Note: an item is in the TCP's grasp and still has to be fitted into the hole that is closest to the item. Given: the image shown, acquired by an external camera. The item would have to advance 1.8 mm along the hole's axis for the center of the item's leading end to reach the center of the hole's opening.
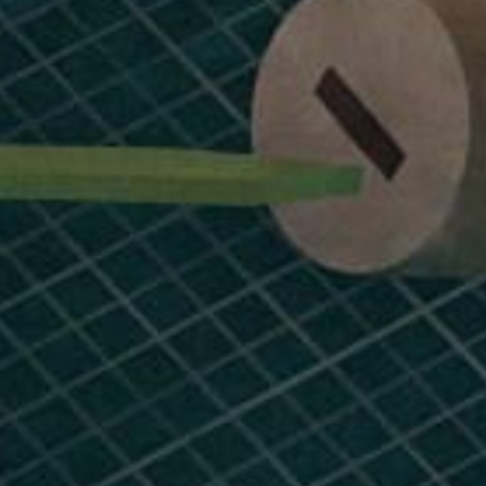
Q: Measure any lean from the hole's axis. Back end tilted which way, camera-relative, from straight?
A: Away from the camera.

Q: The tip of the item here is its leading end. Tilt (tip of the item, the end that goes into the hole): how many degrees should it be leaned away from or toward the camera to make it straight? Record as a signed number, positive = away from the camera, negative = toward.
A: 10.6°

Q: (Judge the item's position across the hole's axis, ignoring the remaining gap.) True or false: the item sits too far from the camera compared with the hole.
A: False

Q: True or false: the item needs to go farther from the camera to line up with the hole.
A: True

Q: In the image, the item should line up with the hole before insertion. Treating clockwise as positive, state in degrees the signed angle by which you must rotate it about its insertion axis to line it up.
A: +27.1°

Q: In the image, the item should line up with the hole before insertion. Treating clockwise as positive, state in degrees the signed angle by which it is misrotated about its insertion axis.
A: -27.1°

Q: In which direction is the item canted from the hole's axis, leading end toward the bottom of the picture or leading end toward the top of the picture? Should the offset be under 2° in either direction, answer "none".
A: none
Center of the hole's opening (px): [359, 123]
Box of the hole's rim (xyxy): [311, 63, 407, 184]
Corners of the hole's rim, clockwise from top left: [329, 63], [407, 155], [388, 184], [311, 92]
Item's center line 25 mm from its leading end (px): [99, 176]
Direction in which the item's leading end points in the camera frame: [0.77, 0.01, 0.63]
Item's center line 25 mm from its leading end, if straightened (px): [138, 174]
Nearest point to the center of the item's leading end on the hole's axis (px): [343, 123]
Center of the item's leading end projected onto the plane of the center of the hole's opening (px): [375, 179]
